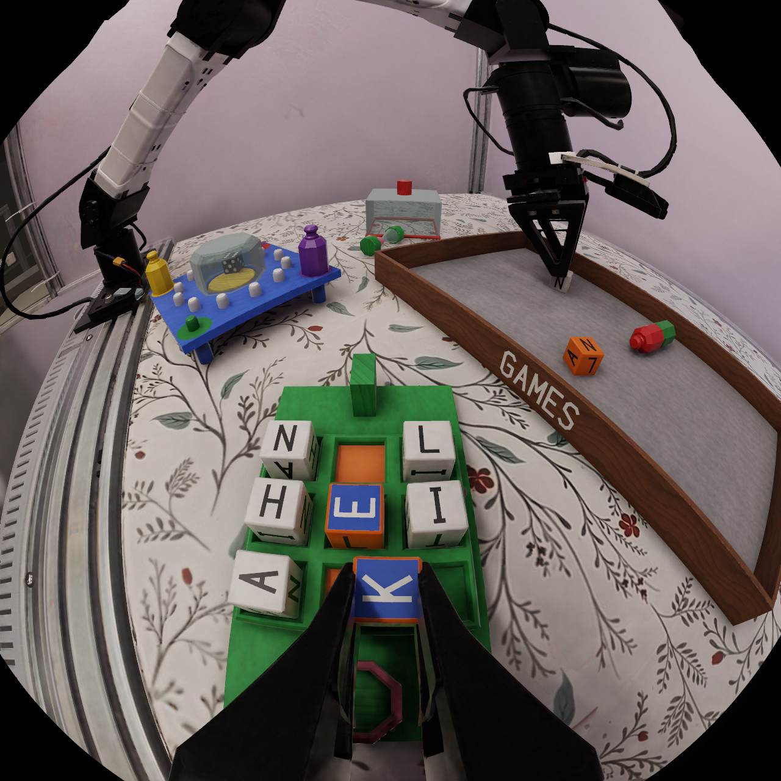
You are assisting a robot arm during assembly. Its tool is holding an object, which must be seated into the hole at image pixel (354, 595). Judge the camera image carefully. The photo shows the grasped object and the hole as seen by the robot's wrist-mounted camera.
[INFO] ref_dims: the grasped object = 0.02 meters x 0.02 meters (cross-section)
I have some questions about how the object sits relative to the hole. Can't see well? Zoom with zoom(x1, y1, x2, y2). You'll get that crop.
zoom(260, 510, 500, 750)
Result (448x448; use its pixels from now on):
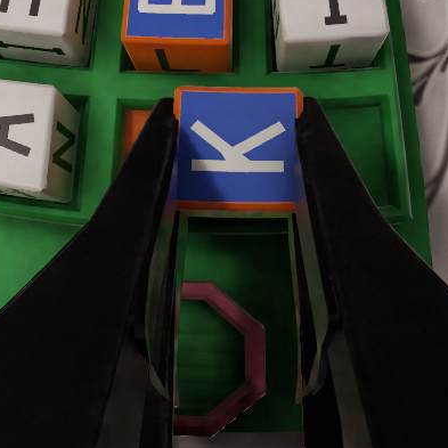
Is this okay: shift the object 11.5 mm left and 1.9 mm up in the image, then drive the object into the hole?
Yes. It's already straight, so go ahead.
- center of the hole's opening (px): (175, 158)
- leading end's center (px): (237, 165)
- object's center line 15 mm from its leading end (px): (237, 152)
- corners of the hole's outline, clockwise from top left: (118, 99), (238, 102), (239, 218), (110, 213)
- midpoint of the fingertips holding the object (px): (237, 125)
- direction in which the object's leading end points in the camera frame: [-0.01, 0.71, 0.70]
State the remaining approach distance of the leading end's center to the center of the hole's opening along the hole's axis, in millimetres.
Can't tell exactly from nearly end-on: roughly 2 to 15 mm. A look from the side would help.
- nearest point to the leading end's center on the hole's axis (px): (173, 154)
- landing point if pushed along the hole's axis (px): (237, 169)
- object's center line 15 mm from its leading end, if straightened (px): (236, 152)
